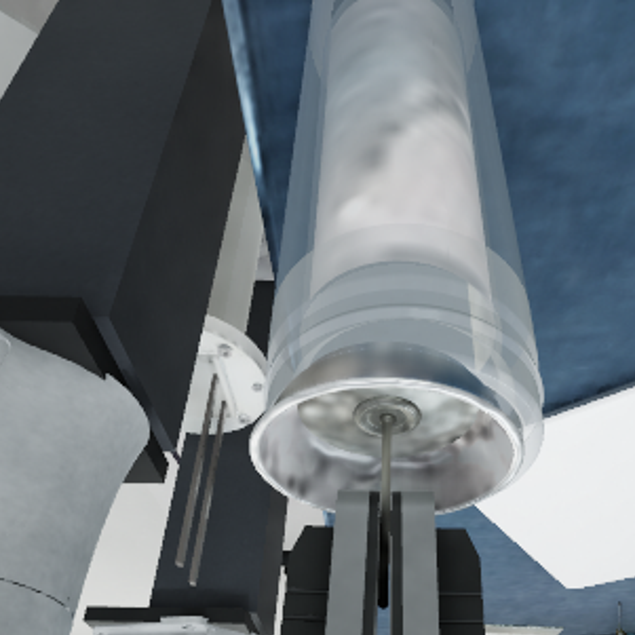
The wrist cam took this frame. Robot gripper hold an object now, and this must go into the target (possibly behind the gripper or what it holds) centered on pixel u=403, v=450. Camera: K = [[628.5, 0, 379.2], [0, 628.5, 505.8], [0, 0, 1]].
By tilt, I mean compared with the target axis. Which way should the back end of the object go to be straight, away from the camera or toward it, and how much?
Toward the camera, 4 degrees.
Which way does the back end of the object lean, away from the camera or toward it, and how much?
Away from the camera, 4 degrees.
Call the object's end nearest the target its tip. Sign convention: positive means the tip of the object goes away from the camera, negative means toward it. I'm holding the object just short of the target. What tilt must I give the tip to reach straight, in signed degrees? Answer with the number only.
4
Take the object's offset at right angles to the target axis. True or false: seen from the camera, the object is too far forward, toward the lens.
True
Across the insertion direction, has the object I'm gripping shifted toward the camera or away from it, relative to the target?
It has shifted toward the camera.
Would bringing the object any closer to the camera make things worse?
Yes
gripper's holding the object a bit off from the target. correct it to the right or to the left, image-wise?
to the right
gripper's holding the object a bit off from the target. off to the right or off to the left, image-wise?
to the left
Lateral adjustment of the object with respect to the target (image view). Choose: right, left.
Right
